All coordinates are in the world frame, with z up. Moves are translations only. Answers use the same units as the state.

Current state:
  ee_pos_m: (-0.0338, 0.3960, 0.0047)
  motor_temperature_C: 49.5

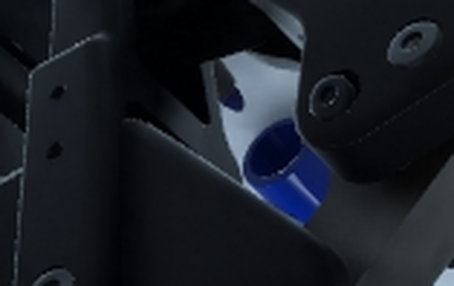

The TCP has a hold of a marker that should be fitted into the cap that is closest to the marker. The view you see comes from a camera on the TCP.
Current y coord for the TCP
0.3960
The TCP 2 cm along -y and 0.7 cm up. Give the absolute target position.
(-0.0338, 0.3760, 0.0117)
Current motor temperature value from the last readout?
49.5 C
